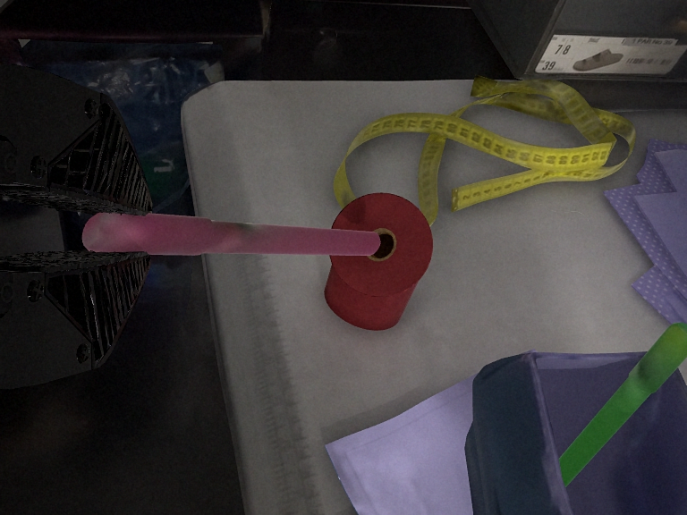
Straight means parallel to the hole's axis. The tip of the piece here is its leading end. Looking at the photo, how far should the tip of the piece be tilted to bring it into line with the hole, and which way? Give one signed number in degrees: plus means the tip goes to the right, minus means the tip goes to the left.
-31°

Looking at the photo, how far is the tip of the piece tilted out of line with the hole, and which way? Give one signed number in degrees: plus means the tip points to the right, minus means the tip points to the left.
31°

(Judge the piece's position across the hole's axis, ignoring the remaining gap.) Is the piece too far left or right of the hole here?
left

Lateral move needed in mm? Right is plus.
1.8 mm
